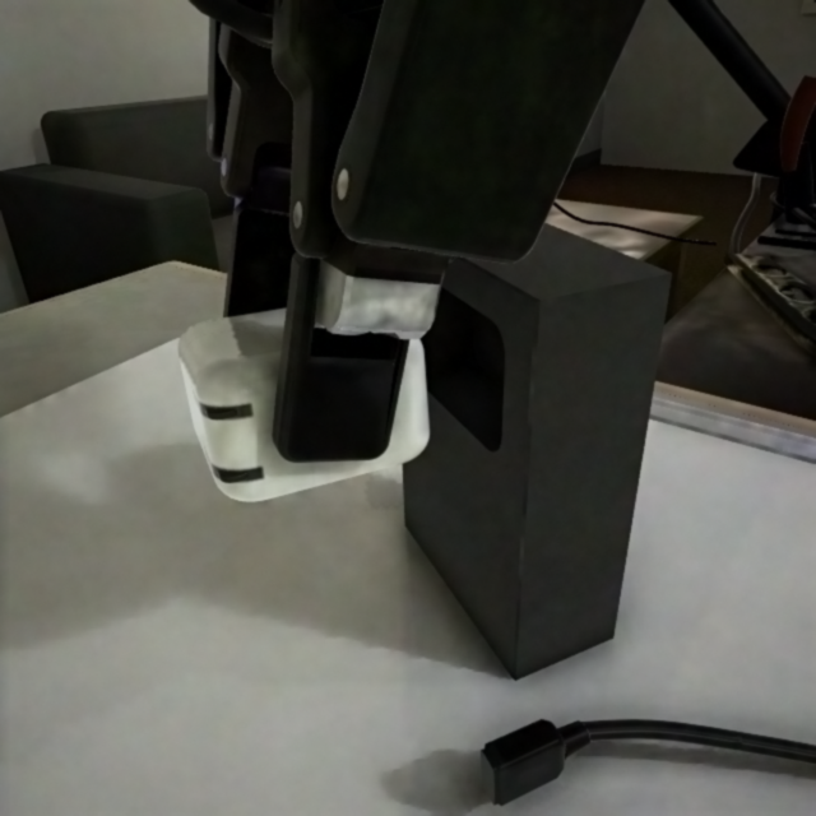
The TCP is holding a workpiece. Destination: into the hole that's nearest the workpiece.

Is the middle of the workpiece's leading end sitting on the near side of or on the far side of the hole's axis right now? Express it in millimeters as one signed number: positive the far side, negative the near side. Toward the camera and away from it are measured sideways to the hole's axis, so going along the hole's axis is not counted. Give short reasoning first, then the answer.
Leading end at (396, 368), hole at (450, 356)
Gap along the axis ≈ 13.8 mm
Pushed straight in, it lands at (450, 356)
Its miss has a component of 0.3 px to the far side
Scale that way ≈ 1.75 px/mm
Offset = 0.3 / 1.75 = 0.2 mm
Answer: +0.2

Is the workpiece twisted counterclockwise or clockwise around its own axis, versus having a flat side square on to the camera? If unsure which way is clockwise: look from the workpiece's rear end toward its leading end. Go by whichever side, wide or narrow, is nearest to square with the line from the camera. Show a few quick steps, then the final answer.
Across its leading end, its midline runs from (391, 315) to (401, 418)
Square to the camera, that would run from (385, 314) to (407, 421)
So it's rolled about 20° clockwise
Answer: Clockwise

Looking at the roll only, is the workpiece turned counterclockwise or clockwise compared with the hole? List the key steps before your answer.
Across its leading end, its midline runs from (391, 315) to (401, 418)
Matched to the hole, that would run from (395, 317) to (398, 416)
So it's rolled about 8° counterclockwise
Answer: Counterclockwise

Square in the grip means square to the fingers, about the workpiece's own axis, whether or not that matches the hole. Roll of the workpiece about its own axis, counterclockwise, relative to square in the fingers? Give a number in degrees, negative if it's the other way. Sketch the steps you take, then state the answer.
Across its leading end, its midline runs from (391, 315) to (401, 418)
Square in the fingers, that would run from (394, 316) to (398, 416)
So it's rolled about 6° counterclockwise
Answer: +6

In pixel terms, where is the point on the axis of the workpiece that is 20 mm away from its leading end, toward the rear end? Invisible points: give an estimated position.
(312, 386)

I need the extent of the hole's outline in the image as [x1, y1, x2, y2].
[407, 263, 506, 462]

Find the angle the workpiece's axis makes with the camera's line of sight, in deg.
70

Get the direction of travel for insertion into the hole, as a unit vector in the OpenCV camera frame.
[0.91, -0.23, 0.34]
